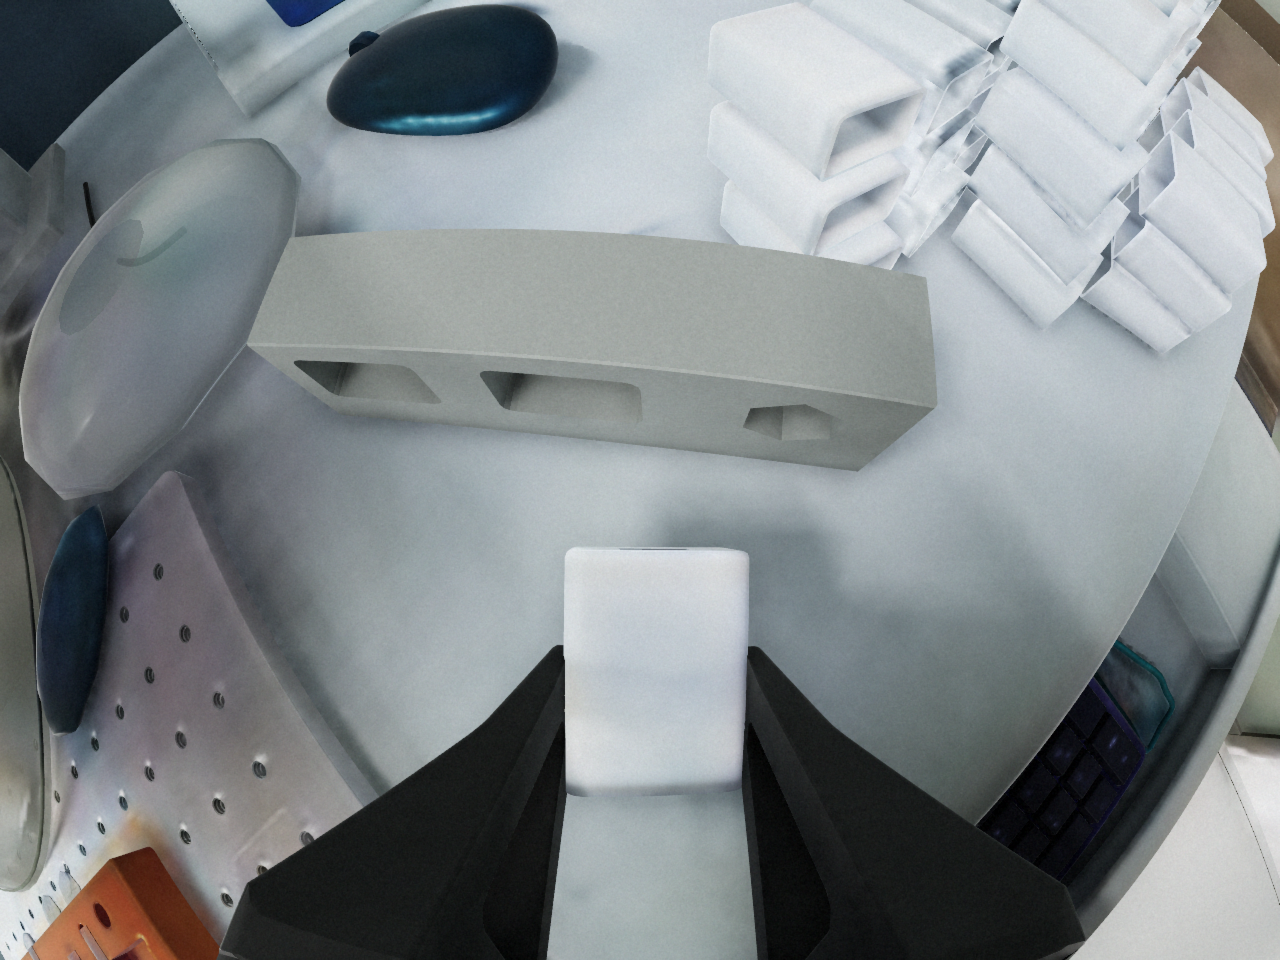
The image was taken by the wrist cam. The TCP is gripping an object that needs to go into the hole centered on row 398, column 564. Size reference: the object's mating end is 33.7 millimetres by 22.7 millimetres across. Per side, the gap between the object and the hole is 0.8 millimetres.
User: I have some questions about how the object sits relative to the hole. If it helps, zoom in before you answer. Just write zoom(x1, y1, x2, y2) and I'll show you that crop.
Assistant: zoom(320, 180, 1020, 880)
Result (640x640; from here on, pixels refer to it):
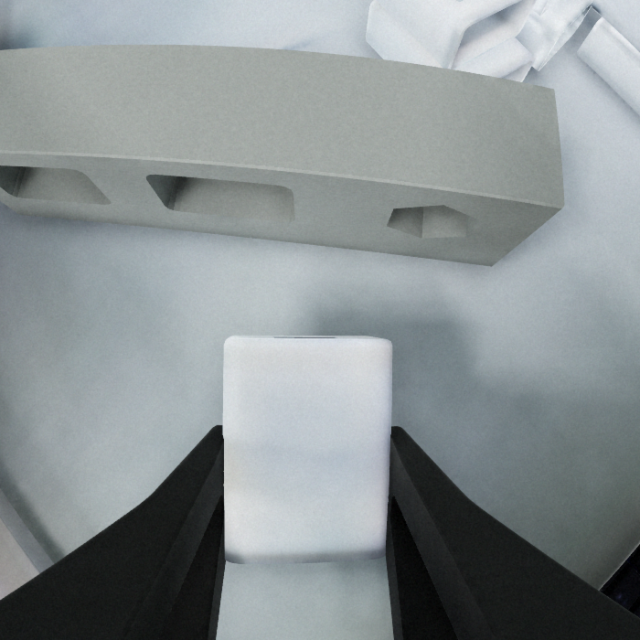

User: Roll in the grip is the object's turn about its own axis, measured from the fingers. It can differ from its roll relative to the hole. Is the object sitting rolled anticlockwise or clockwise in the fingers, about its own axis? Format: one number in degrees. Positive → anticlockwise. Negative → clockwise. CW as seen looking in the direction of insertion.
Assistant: -6

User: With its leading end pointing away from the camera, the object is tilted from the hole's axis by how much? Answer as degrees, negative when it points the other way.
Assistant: -9

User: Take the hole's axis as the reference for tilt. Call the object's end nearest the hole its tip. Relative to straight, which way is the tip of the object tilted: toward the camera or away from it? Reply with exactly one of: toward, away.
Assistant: toward

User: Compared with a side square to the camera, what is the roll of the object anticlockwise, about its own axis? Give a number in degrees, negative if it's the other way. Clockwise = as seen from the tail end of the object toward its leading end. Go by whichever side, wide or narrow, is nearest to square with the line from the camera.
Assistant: -6

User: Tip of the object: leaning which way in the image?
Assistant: Left

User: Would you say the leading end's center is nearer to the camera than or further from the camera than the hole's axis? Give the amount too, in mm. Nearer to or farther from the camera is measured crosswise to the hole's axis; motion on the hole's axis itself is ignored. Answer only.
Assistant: nearer, 12 mm

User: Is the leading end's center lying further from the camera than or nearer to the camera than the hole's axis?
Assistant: nearer

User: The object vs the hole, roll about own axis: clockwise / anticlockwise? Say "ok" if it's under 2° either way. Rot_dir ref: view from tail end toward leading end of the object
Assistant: clockwise

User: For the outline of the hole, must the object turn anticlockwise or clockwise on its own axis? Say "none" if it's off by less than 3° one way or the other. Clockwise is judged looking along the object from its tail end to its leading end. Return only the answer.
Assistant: anticlockwise

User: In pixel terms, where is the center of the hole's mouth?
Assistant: [223, 199]

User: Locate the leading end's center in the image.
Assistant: [305, 337]

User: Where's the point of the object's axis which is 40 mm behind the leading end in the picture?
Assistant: [302, 517]

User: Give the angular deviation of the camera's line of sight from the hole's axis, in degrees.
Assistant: 69°

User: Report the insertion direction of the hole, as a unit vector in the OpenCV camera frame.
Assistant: [0.13, -0.96, 0.24]

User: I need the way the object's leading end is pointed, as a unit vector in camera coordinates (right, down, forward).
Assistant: [0.01, -1.00, 0.08]

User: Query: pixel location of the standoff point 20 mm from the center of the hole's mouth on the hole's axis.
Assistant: [209, 278]

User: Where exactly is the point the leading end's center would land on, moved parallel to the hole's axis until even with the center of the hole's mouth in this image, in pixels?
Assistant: [322, 195]
